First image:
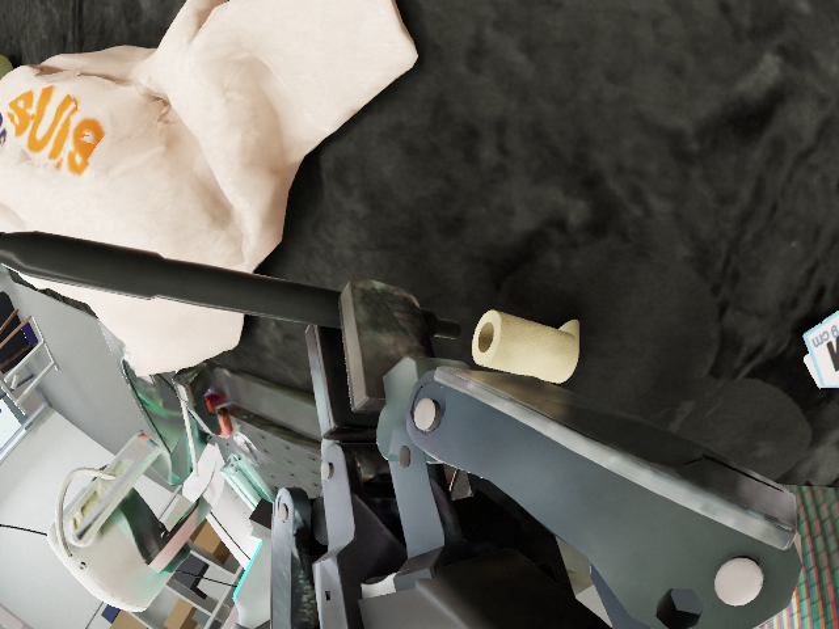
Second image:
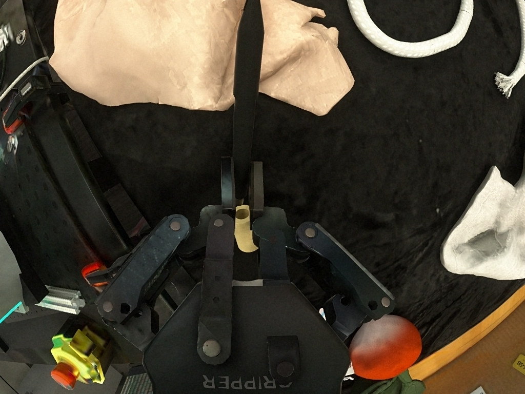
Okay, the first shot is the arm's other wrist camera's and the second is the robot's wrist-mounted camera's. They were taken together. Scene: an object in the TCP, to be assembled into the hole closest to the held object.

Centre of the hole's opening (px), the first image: x=485, y=337
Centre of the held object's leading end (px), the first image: x=454, y=330
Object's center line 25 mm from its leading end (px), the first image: x=395, y=319
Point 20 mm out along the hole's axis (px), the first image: x=433, y=323
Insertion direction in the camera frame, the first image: [0.92, 0.25, 0.30]
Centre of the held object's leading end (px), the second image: x=239, y=202
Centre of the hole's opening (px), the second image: x=242, y=213
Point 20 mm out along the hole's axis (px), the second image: x=237, y=193
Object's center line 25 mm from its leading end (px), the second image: x=240, y=182
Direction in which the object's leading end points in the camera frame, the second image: [-0.10, 0.51, 0.85]
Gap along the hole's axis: 12.3 mm
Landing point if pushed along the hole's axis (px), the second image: x=242, y=214
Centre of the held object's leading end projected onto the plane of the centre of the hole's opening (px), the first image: x=485, y=338

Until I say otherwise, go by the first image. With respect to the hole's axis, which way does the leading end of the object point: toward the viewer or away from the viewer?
Away

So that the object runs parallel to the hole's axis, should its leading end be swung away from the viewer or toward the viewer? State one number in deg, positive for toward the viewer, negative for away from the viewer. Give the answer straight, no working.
+22

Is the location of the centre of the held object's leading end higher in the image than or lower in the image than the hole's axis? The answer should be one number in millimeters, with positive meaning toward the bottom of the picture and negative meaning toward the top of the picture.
+0.4

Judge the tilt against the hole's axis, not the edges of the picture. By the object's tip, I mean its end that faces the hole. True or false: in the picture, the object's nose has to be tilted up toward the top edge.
False

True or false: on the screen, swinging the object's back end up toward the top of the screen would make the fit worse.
False
